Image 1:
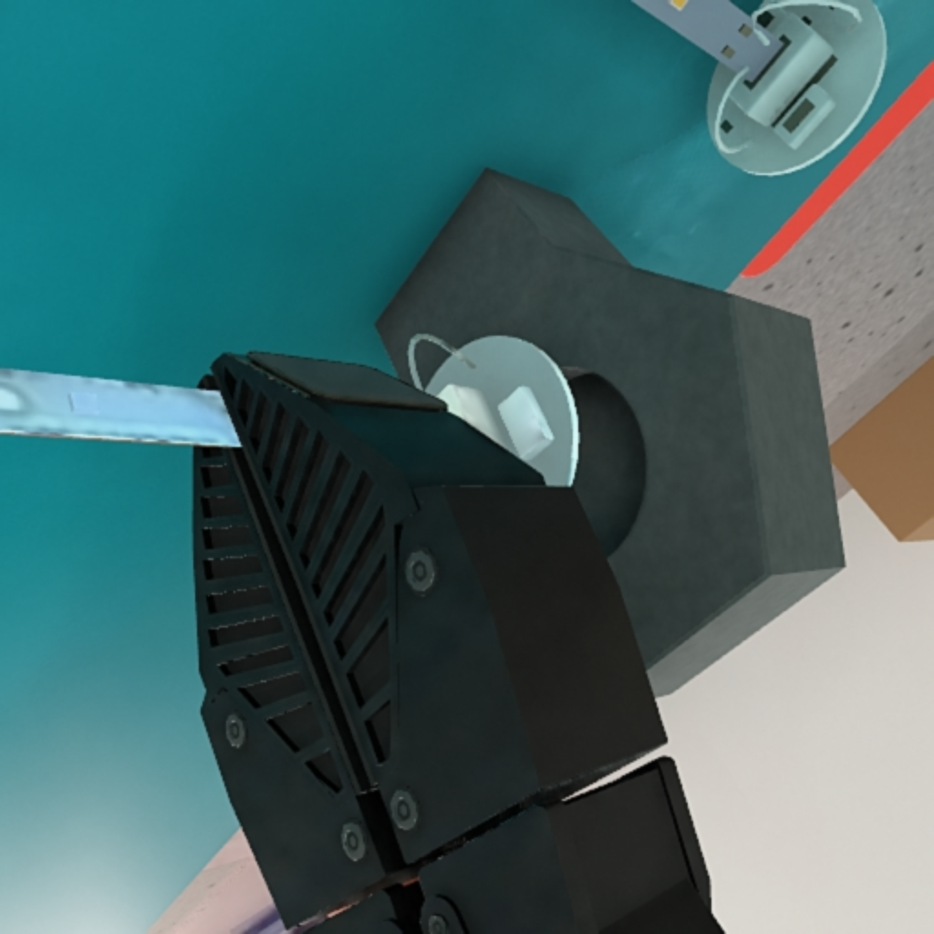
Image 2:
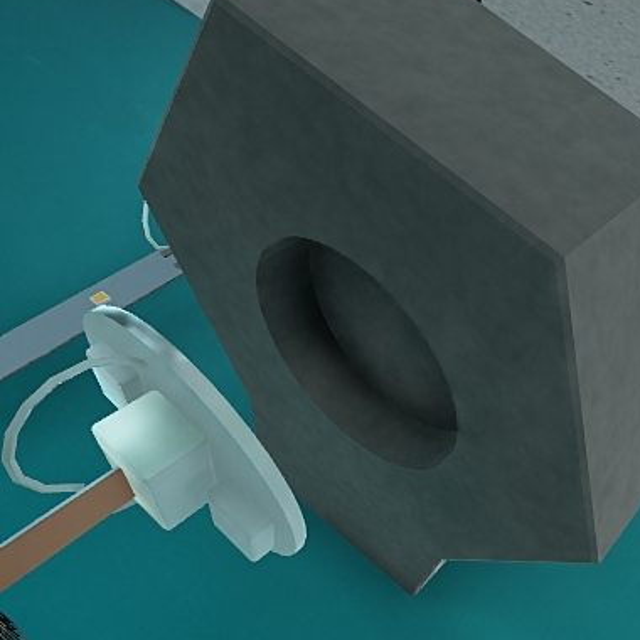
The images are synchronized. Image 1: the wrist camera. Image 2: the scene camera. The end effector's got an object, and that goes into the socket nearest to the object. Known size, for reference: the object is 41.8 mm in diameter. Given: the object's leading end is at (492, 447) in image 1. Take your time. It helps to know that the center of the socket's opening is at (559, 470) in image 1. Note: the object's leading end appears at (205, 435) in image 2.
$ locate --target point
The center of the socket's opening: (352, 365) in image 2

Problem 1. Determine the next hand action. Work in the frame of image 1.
Tilt the object's tail end 3° toward the bottom of the picture, pivoting on its leading end. Shift the object 3.7 mm toward the bottom of the picture and 3.2 mm further from the camera. Then slide it straight in.
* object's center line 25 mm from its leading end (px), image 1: (392, 434)
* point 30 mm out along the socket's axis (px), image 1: (457, 465)
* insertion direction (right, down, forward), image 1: [0.71, 0.03, 0.71]
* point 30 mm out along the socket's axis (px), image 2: (192, 481)
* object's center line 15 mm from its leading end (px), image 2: (103, 503)
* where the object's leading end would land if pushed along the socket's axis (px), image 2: (330, 349)
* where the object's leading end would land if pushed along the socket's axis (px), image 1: (572, 452)
